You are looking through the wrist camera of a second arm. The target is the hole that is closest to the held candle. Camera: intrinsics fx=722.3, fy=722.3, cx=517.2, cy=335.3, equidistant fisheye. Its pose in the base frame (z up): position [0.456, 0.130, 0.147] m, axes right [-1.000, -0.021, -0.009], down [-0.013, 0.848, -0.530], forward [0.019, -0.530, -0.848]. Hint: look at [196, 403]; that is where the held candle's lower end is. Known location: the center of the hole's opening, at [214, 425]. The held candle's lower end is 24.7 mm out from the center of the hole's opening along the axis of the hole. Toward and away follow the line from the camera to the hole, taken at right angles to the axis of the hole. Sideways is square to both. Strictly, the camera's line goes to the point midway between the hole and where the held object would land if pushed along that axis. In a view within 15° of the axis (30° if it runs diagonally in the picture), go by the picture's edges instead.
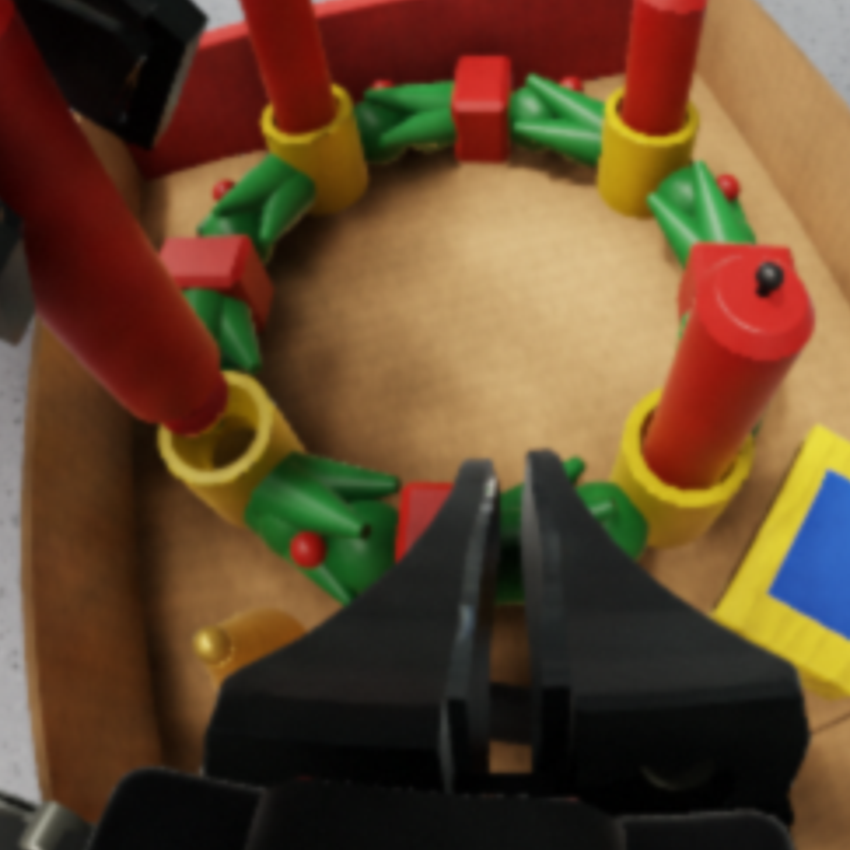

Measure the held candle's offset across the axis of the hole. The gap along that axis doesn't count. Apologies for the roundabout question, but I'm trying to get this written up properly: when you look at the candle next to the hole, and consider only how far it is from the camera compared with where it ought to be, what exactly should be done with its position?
Move it farther from the camera
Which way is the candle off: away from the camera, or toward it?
toward
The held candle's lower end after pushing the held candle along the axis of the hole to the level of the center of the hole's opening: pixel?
[248, 465]
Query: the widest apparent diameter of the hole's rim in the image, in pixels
97 px
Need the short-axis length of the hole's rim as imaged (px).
81 px
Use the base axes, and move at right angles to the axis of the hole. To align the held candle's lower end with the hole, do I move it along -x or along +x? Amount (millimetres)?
+x, 8.7 mm
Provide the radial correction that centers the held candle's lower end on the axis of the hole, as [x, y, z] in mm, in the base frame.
[8.7, -7.5, 0.0]
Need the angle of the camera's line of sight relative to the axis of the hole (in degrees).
34°
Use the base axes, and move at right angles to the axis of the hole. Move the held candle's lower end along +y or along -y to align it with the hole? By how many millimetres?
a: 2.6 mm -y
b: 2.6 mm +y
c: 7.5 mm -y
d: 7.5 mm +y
c
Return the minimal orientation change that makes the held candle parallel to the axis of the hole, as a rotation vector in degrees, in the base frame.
[1, 0, 0]
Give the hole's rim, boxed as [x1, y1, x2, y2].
[170, 382, 259, 471]
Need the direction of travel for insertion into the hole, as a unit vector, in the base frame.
[0.00, 0.00, -1.00]
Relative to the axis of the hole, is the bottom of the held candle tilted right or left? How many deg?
Right, 1°
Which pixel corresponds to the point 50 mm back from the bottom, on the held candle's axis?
[21, 179]
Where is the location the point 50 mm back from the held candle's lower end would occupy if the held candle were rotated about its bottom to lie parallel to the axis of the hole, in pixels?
[25, 172]
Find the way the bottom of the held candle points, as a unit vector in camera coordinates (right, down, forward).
[0.01, 0.51, 0.86]
